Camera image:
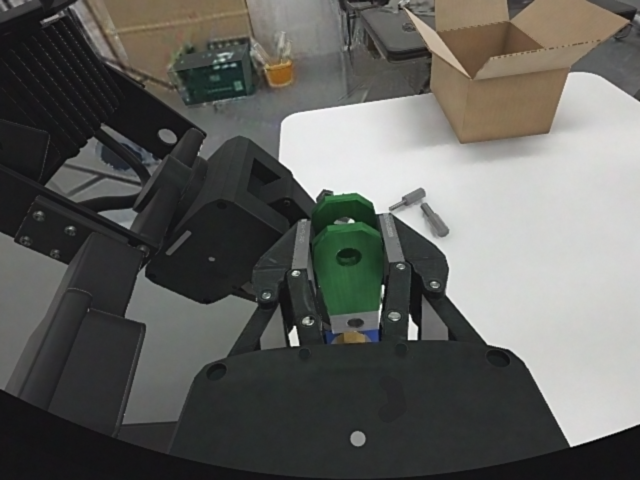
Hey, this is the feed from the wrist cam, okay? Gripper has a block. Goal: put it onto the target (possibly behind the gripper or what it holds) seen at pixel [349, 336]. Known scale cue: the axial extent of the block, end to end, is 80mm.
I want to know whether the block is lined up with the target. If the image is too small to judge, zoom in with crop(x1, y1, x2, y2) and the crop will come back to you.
crop(310, 280, 410, 380)
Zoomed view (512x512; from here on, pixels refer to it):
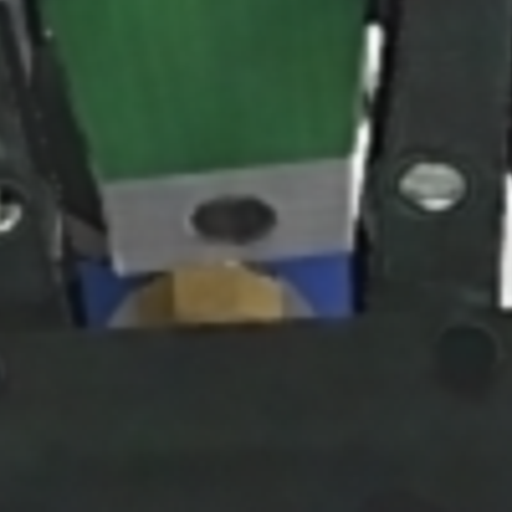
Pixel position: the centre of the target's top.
[204, 290]
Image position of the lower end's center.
[226, 190]
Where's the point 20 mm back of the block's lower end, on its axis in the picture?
[214, 83]
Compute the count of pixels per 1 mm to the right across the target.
8.2
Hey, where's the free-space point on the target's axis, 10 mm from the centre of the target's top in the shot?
[198, 245]
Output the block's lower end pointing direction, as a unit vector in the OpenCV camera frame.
[0.12, 0.70, 0.70]
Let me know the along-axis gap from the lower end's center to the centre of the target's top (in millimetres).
26 mm
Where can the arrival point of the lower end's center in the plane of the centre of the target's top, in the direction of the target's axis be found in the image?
[240, 311]
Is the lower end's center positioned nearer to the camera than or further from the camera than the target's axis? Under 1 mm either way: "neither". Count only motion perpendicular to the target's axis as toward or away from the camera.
nearer
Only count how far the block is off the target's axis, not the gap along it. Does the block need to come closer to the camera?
No.
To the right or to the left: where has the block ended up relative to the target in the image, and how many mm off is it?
To the right, 4 mm
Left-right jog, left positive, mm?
4 mm
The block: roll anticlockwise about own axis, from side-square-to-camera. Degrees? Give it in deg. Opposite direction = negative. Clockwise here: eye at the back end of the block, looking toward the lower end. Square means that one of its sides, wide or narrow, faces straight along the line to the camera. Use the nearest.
1
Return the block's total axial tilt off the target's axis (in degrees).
1°
